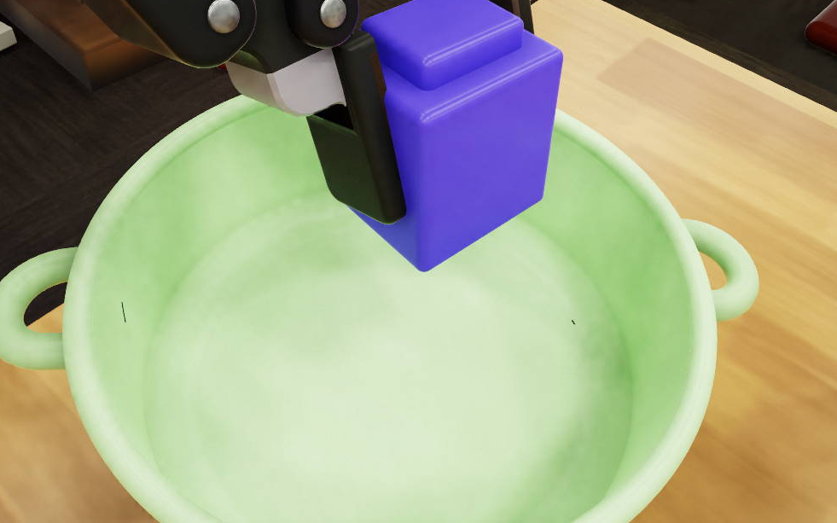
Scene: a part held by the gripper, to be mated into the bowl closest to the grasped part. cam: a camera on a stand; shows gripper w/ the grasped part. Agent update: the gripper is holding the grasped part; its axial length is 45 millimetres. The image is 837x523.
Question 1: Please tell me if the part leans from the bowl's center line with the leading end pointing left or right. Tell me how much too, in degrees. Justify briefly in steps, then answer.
Leading end at (438, 198)
30 mm back along its center line: (441, 87)
If it were straight, that would be at (451, 92)
The difference has a component of 10.8 px left
At about 5.08 px/mm, that's 10.8 / 5.08 = 2.1 mm
Its top leans asin(2.1 / 30) = 4° that way, so its leading end points right
So: right, 4 degrees

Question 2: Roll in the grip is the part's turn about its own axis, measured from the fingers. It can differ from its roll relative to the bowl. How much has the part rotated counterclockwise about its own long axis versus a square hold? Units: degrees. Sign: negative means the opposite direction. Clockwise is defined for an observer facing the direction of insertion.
-3

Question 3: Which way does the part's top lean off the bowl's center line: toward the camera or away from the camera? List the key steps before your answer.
If it were straight, the part would be seen about 44° from end-on
It's seen about 47° from end-on
Its top leans 47 - 44 = 3° away from the camera, so its leading end points toward the camera
So: away

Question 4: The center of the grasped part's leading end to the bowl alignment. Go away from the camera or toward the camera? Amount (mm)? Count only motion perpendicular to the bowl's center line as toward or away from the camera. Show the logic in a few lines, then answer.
Leading end at (438, 198), bowl at (403, 255)
Gap along the axis ≈ 24.2 mm
Pushed straight in, it lands at (430, 267)
Its miss has a component of 9.1 px toward the camera
Scale that way ≈ 3.14 px/mm
Offset = 9.1 / 3.14 = 2.9 mm
So: away, 2.9 mm

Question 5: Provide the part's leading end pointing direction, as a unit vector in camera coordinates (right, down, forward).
[-0.03, 0.75, 0.66]
